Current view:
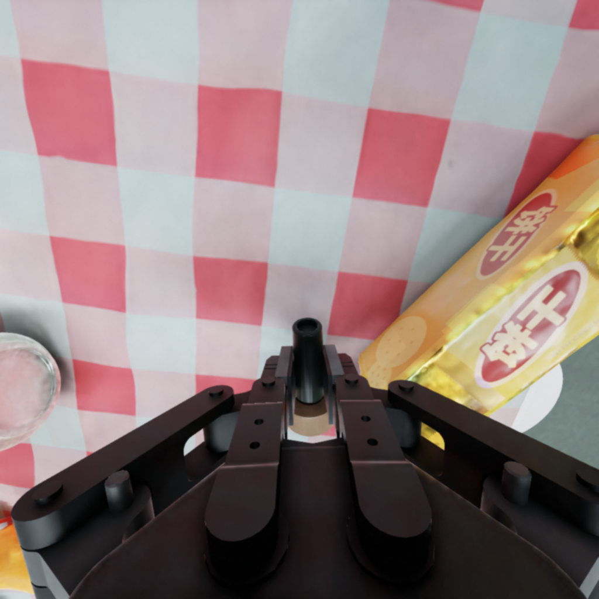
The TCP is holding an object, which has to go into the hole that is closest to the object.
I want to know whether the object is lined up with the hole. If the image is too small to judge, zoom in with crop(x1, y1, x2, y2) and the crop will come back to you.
crop(210, 300, 370, 460)
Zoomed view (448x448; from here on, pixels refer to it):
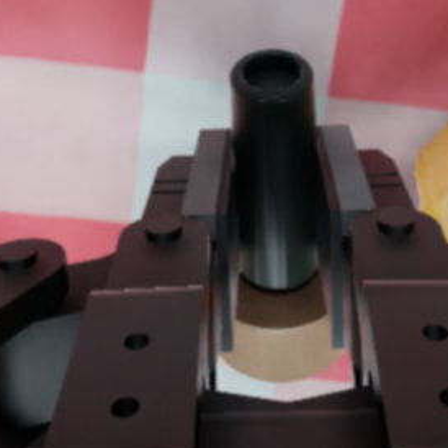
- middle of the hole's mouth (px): (277, 255)
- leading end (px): (278, 254)
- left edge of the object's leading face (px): (236, 256)
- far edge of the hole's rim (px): (275, 218)
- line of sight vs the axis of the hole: 36.2 deg
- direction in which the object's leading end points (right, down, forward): [0.04, 0.85, 0.52]
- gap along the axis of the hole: 6 mm
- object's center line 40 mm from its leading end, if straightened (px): (271, 101)
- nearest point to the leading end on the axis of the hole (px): (276, 234)
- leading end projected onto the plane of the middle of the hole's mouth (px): (279, 275)

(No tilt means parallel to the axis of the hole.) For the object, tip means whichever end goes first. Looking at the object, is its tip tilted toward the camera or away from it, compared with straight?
toward

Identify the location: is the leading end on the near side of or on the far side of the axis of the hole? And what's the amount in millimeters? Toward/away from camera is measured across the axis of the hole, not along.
near side, 5 mm

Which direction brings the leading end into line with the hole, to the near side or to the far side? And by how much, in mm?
far side, 5 mm
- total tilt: 4.5 deg
